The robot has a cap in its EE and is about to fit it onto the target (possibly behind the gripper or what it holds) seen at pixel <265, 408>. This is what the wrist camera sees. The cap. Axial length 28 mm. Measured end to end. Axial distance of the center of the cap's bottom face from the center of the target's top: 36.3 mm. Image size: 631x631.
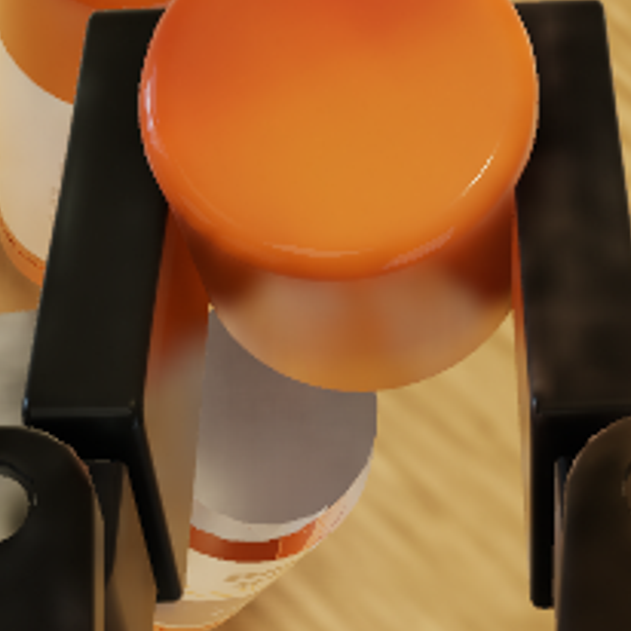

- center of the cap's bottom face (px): (363, 225)
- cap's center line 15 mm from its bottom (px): (350, 153)
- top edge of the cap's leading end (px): (362, 69)
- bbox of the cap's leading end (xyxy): [194, 69, 535, 393]
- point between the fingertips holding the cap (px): (354, 95)
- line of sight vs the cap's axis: 20°
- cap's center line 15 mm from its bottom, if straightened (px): (402, 164)
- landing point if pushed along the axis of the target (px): (292, 336)

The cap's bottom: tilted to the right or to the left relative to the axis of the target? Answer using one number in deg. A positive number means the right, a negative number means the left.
14

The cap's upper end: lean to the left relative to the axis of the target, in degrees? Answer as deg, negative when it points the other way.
14

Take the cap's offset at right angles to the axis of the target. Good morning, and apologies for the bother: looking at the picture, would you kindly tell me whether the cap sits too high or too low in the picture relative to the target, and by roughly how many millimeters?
Too high, by 7 mm

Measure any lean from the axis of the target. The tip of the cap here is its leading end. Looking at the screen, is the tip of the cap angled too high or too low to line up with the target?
Too low

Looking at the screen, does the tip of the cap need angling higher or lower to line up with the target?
Higher
